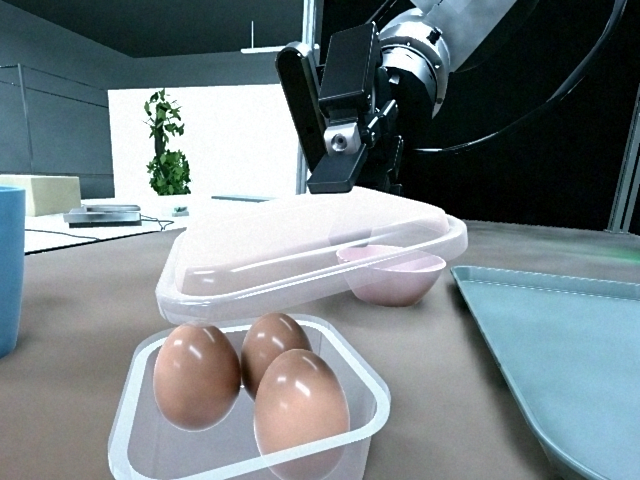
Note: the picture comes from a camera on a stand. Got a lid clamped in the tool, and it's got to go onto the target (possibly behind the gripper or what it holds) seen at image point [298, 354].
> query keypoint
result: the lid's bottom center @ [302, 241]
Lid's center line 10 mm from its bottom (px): [298, 218]
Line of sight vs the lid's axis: 72°
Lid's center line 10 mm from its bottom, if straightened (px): [303, 217]
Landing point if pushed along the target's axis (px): [298, 348]
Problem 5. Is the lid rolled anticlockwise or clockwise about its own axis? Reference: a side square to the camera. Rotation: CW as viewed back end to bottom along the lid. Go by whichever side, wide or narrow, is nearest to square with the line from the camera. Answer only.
Anticlockwise
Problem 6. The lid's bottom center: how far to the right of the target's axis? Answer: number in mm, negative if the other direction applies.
-0.4
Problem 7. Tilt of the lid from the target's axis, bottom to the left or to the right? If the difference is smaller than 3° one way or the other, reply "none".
Right
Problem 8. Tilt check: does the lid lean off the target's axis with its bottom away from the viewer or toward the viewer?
Away
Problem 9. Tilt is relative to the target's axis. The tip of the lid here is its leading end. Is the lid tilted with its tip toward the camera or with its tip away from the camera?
It's tilted 7° with its tip away from the camera.
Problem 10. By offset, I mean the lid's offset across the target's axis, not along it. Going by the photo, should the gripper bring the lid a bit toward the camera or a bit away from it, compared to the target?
A bit toward the camera, 5.6 mm.
